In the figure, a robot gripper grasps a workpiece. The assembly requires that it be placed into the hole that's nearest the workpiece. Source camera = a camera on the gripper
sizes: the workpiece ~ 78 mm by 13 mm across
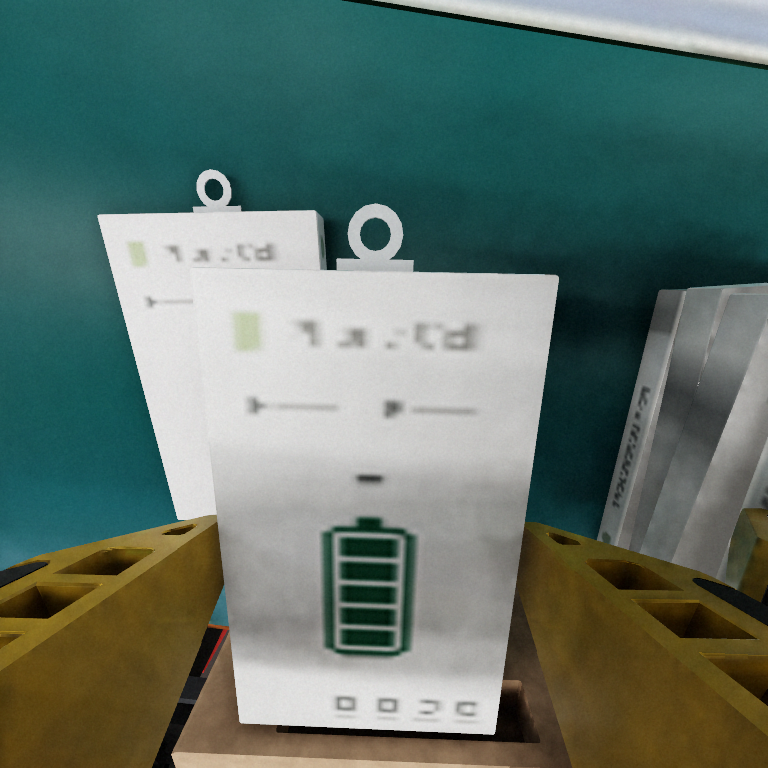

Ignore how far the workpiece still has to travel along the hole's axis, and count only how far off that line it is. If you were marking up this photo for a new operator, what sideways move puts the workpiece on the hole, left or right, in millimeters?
Right, 12 mm

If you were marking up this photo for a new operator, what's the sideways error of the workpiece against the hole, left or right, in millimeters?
Left, 12 mm

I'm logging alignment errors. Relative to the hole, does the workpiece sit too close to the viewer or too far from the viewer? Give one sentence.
It sits too close to the viewer.

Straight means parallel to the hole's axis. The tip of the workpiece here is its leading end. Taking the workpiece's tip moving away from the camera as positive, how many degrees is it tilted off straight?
-5°

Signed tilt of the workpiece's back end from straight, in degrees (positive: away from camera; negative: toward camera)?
+5°
